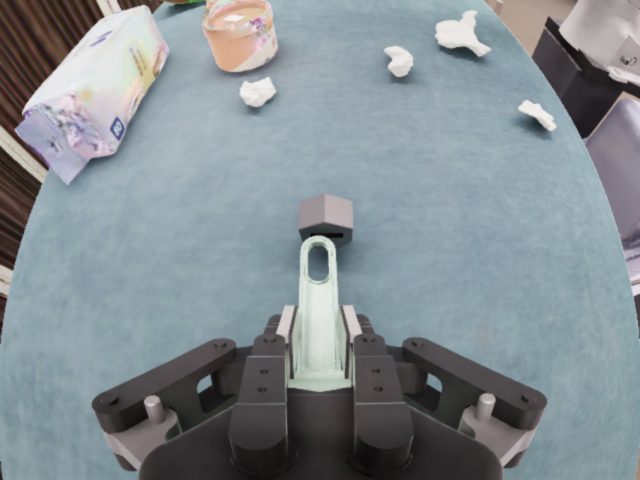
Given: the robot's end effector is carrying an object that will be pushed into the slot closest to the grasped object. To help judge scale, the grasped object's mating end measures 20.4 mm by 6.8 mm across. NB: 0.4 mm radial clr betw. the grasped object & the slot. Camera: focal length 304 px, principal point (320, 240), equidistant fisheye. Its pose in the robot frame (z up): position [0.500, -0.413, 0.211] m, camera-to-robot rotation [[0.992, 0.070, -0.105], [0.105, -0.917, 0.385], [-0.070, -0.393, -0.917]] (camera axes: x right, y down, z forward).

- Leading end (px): (318, 237)
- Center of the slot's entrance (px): (326, 235)
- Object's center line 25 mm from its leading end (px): (318, 276)
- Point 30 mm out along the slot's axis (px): (326, 282)
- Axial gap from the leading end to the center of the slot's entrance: 4 mm
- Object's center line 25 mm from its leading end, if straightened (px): (317, 277)
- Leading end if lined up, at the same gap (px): (326, 241)
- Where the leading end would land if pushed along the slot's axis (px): (318, 231)
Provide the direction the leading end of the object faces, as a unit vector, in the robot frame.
[-0.12, 0.99, -0.10]
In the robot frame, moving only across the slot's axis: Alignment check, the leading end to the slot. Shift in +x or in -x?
+x
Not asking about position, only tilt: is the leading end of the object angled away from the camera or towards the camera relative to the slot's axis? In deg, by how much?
6° away
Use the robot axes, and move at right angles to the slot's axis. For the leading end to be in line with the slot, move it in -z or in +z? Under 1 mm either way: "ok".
-z
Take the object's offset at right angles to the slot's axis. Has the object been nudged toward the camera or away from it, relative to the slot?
Toward it
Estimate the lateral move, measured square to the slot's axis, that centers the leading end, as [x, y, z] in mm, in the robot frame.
[4.6, 0.4, -6.0]
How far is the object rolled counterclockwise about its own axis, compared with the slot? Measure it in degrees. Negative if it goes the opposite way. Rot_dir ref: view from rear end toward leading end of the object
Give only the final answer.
-4
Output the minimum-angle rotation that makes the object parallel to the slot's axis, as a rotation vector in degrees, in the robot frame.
[5, 1, -1]
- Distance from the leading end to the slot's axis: 8 mm
